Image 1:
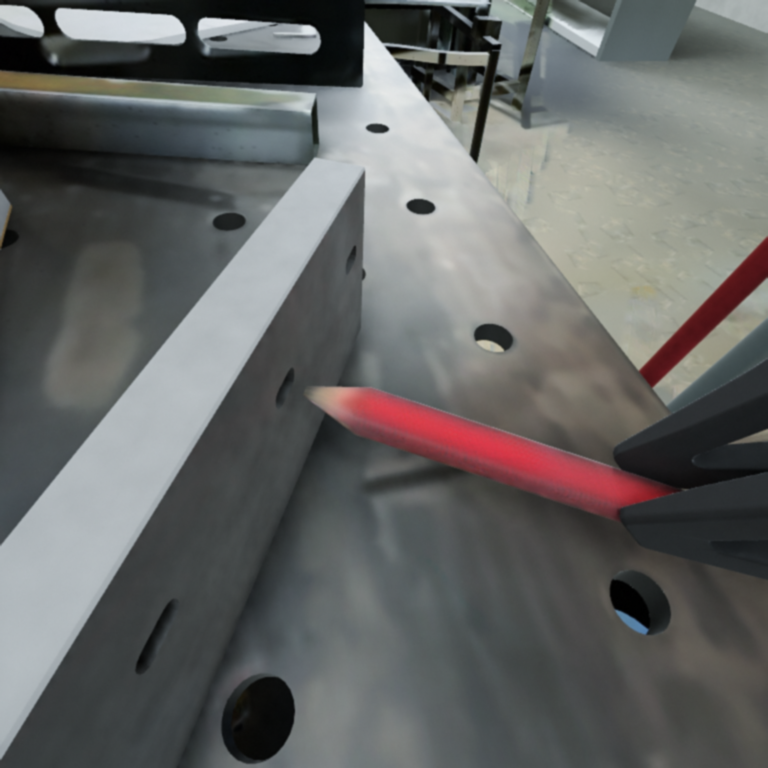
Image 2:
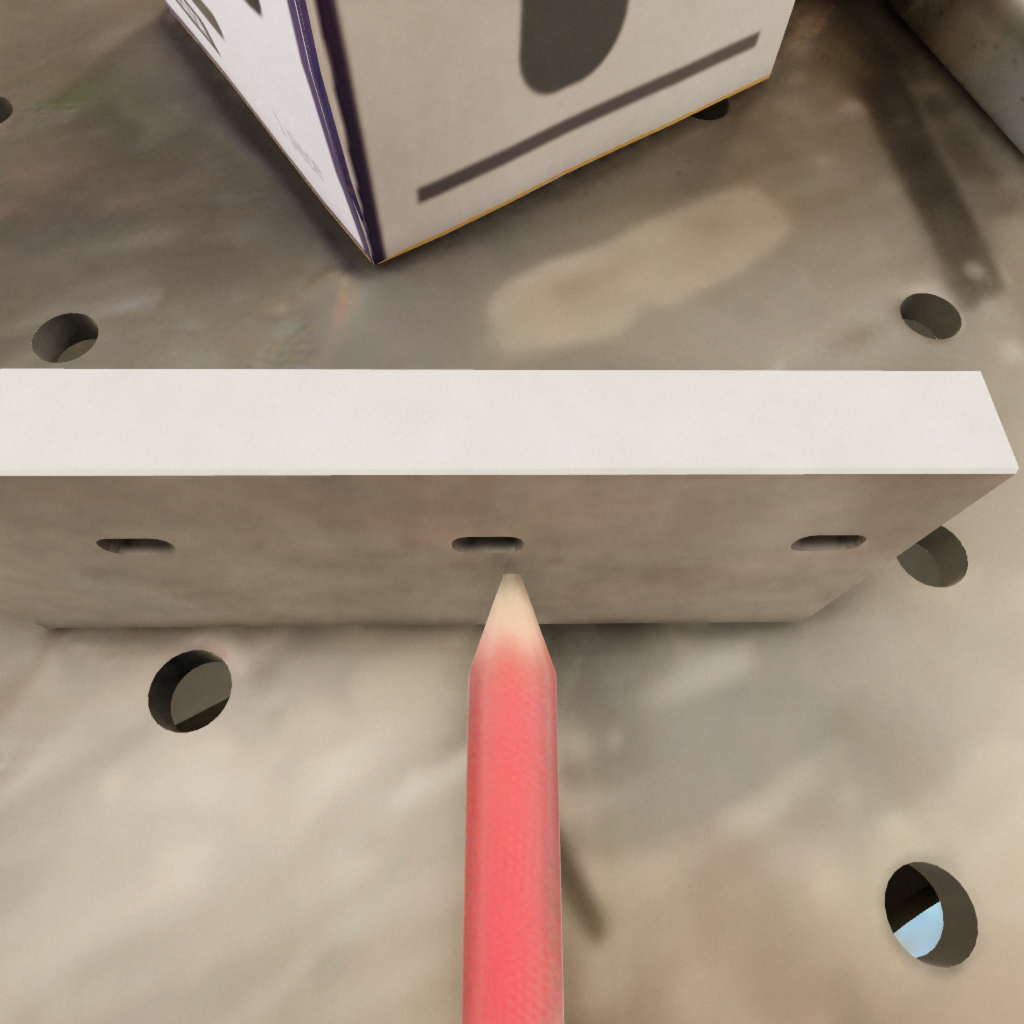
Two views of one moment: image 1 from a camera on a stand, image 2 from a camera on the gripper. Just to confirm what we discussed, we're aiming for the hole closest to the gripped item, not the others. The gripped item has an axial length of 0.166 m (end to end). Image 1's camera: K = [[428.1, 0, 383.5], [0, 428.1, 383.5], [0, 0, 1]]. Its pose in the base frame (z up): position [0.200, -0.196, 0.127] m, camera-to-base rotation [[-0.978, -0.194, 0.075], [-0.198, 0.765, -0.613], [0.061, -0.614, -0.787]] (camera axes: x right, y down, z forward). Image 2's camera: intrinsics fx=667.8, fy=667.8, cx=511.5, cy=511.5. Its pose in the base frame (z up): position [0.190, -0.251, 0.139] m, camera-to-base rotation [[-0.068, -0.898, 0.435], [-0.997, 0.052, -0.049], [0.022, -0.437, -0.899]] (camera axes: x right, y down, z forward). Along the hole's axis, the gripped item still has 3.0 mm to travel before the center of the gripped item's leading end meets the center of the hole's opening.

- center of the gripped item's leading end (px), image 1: (305, 391)
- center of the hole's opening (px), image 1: (285, 388)
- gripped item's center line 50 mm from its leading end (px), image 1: (500, 455)
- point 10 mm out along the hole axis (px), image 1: (326, 398)
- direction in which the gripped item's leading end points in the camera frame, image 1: [-0.95, -0.31, 0.02]
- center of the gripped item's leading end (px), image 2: (512, 574)
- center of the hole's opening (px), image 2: (487, 545)
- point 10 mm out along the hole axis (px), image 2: (487, 609)
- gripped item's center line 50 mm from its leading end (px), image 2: (512, 952)
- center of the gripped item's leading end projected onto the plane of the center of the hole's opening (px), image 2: (511, 556)
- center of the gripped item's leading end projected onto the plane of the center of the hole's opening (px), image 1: (293, 388)
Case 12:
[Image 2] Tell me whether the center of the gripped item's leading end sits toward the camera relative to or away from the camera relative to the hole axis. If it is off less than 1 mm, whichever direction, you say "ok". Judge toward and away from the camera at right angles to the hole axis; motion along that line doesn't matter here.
away
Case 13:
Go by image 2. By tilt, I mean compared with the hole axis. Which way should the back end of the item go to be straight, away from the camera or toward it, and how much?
Toward the camera, 7 degrees.
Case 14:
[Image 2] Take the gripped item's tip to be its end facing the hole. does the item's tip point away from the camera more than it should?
no
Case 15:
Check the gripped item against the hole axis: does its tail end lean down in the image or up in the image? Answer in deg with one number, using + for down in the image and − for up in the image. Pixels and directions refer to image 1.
4
